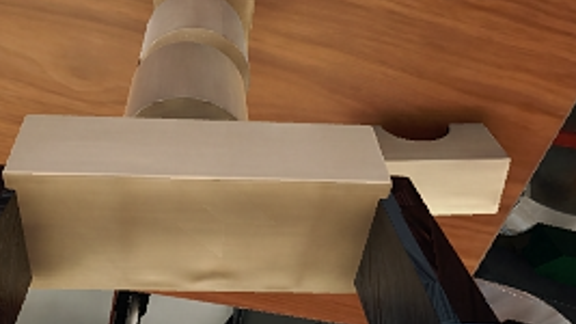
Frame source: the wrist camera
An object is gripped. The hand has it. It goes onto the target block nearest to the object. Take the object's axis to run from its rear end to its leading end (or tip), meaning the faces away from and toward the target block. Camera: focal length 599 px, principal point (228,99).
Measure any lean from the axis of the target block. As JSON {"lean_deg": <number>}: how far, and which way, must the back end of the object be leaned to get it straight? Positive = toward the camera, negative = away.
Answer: {"lean_deg": 8.5}

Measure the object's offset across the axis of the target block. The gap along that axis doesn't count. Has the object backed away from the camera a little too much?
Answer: No

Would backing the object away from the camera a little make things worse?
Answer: No

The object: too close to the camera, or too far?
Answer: Too close

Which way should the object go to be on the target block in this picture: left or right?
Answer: left

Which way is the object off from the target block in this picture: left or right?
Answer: right
